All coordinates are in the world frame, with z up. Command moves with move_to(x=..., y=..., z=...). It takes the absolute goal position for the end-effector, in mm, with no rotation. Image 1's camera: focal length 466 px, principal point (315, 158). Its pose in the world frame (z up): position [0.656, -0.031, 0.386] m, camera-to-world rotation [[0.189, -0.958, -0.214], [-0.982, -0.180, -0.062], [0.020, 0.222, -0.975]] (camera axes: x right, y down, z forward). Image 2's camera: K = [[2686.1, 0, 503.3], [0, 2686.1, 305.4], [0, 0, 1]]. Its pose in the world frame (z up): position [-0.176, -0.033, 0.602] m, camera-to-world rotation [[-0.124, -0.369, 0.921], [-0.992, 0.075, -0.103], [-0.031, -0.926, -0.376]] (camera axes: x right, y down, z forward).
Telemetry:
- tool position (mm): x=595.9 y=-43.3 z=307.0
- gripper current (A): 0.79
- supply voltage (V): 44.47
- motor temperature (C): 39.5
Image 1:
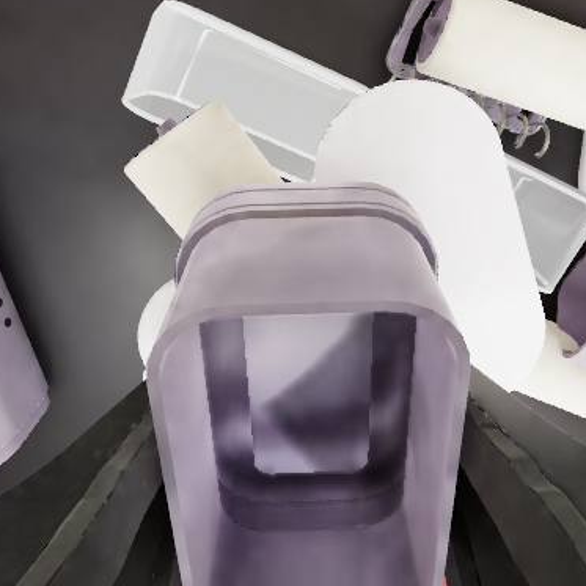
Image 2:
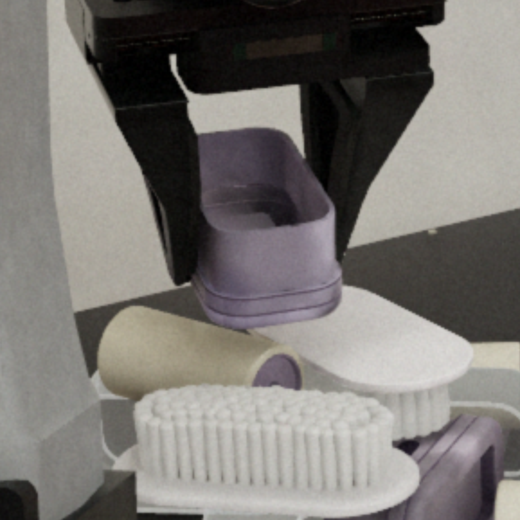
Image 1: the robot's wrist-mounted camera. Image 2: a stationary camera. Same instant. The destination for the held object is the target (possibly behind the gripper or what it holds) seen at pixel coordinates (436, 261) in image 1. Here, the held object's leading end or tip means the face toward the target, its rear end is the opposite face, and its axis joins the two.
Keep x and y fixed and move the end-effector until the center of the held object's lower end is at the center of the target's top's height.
move_to(x=595.9, y=-43.3, z=280.0)
